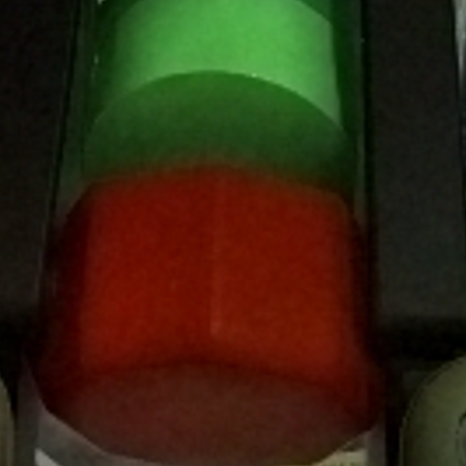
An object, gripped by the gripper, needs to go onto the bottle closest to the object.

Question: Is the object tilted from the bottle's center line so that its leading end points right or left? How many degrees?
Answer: 4° left
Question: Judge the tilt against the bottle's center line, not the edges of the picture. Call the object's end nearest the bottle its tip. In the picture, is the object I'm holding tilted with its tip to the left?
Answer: Yes
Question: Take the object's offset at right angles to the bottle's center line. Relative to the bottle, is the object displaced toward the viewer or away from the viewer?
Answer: Away from the viewer
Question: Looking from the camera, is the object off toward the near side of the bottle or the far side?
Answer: Far side
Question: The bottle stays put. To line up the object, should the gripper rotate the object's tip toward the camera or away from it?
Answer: Rotate the tip 17° away from the camera.
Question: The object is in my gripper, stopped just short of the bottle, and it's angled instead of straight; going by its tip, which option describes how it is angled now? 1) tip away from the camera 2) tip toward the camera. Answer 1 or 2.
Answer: 2
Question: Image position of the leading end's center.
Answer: [214, 244]
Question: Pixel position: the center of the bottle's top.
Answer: [219, 180]
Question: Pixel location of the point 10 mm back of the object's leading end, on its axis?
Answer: [209, 373]
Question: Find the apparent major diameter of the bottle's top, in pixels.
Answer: 282
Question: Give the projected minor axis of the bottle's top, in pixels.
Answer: 208
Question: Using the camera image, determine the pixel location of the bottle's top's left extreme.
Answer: [78, 163]
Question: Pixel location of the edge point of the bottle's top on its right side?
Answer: [362, 198]
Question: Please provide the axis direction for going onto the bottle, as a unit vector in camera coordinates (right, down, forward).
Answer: [0.11, -0.53, 0.84]
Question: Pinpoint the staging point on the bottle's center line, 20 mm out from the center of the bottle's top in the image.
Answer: [195, 396]
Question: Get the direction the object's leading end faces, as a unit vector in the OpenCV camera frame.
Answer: [0.06, -0.76, 0.65]
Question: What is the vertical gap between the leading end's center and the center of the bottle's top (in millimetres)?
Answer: 4
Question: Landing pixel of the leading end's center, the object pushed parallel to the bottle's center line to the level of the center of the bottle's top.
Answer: [218, 206]
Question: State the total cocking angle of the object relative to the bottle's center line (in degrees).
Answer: 17
